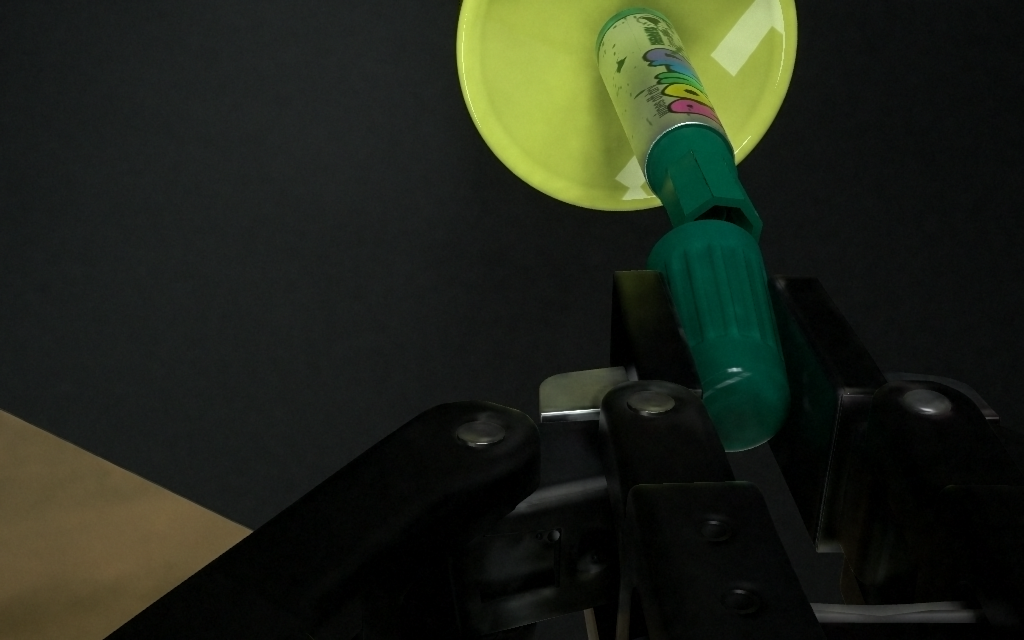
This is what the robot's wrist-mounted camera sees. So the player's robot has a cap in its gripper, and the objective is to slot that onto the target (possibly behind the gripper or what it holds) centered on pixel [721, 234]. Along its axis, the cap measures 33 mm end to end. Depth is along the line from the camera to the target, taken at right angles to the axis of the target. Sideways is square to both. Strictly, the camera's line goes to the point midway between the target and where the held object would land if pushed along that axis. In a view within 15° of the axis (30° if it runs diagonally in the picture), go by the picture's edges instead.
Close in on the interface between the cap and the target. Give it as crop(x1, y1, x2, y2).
crop(480, 90, 820, 430)
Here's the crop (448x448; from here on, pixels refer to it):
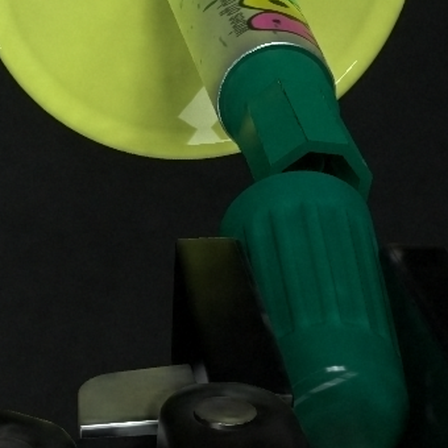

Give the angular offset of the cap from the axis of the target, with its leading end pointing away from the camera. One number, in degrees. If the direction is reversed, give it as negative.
-10

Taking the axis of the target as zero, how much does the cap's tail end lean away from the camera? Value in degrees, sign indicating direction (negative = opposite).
+10

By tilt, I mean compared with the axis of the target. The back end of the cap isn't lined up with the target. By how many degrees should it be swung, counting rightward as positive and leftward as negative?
+6°

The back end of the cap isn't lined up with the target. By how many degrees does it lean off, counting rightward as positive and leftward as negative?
-6°

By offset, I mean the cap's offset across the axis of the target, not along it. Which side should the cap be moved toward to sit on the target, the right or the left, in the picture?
right

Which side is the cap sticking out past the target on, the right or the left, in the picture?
left
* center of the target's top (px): (317, 190)
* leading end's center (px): (293, 233)
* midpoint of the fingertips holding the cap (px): (295, 331)
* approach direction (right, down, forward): [-0.02, -0.46, 0.89]
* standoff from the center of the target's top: 9.5 mm
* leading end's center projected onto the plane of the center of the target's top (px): (280, 199)
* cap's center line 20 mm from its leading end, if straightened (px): (325, 315)
